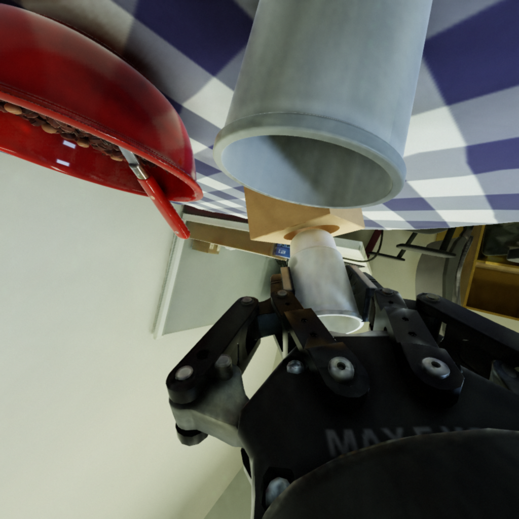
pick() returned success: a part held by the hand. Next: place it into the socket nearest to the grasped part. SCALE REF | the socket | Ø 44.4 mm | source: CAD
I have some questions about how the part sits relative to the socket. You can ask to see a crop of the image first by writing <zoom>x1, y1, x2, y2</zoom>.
<zoom>230, 180, 400, 350</zoom>
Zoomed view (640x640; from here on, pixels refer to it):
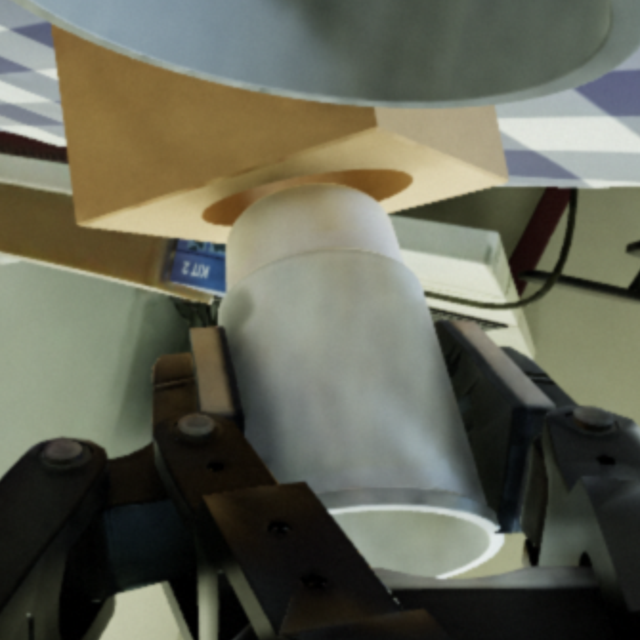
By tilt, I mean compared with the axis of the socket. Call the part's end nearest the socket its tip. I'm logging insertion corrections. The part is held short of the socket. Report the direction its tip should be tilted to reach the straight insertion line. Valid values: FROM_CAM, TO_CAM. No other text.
TO_CAM
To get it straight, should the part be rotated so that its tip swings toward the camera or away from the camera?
Toward the camera
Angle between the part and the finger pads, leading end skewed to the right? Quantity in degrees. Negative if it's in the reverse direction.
-1
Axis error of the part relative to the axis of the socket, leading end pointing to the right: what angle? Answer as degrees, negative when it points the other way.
0
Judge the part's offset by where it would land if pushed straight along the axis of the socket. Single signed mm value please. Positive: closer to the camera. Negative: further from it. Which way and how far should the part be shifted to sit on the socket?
-5.8
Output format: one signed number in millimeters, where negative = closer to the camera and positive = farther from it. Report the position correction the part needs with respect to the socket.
5.8
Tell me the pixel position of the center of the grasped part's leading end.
[305, 225]
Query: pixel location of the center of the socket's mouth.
[304, 200]
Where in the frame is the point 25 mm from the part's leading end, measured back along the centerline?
[321, 327]
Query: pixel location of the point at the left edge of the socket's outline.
[202, 219]
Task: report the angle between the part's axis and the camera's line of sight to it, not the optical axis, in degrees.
52
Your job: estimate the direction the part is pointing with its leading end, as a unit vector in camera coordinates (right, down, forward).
[0.00, -0.83, 0.56]
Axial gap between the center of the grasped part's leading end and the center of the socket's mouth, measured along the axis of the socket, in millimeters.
6.4 mm
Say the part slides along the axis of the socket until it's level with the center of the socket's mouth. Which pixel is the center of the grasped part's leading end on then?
[300, 195]
